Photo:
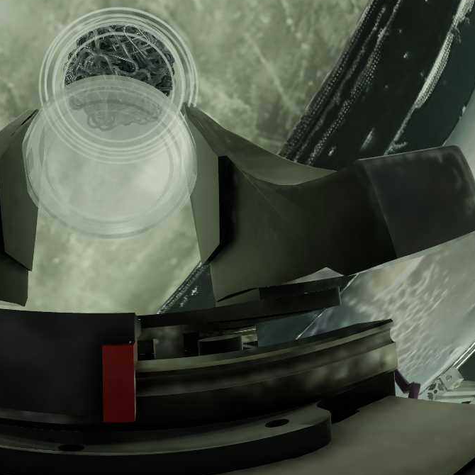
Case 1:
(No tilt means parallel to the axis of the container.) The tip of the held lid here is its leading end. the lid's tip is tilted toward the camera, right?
yes

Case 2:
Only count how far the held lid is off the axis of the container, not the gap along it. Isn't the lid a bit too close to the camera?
No

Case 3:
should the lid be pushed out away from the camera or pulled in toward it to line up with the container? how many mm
pulled in toward the camera, 22 mm

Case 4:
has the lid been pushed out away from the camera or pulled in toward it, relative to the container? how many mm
pushed out away from the camera, 22 mm
